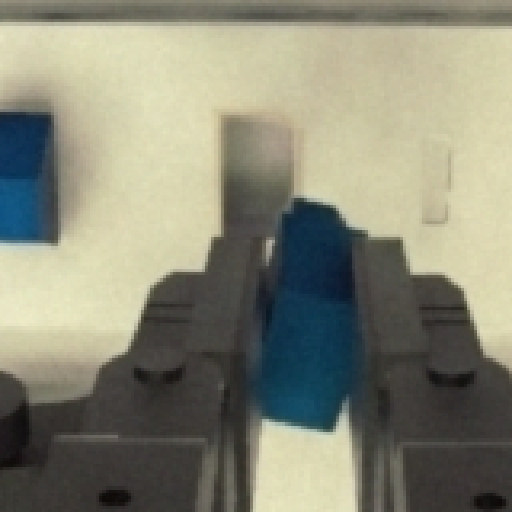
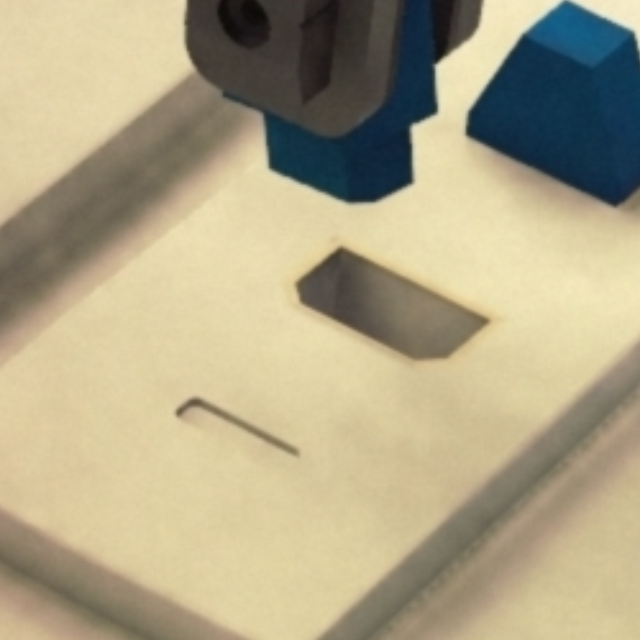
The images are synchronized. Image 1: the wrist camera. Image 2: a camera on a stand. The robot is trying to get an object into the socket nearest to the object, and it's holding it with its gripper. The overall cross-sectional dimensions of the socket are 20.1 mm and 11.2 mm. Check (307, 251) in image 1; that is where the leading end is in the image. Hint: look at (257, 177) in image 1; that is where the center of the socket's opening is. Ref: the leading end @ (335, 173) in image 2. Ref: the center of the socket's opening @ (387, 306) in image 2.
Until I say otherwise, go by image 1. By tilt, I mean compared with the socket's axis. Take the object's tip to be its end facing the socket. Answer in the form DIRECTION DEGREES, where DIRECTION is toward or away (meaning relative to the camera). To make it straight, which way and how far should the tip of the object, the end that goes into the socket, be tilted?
away 13
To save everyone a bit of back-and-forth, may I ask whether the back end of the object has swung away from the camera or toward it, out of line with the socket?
Away
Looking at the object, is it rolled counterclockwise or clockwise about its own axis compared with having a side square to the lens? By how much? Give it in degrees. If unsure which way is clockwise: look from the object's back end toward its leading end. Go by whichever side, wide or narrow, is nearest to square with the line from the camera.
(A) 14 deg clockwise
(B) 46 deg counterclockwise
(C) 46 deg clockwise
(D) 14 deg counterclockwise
A
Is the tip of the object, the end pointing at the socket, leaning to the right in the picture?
Yes
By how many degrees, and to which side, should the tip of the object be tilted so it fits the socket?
5° to the left
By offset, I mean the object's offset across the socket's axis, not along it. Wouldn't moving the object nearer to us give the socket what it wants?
Yes
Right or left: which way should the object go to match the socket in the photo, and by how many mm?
Left, 6 mm
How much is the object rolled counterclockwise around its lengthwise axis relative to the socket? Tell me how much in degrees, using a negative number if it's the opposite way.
-13
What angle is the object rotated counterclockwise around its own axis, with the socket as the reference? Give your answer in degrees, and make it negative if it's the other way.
-13
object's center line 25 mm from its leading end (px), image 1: (306, 361)
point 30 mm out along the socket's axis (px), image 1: (263, 242)
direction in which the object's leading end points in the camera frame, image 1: [0.01, -0.45, 0.89]
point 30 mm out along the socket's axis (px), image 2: (414, 90)
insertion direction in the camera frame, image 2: [-0.12, 0.75, 0.65]
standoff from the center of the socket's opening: 20 mm
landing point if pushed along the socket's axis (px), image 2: (318, 317)
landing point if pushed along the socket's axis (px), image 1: (299, 207)
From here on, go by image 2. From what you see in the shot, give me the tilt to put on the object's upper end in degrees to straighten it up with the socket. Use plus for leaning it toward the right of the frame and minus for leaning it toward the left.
10°
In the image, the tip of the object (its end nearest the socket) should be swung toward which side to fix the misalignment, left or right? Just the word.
left
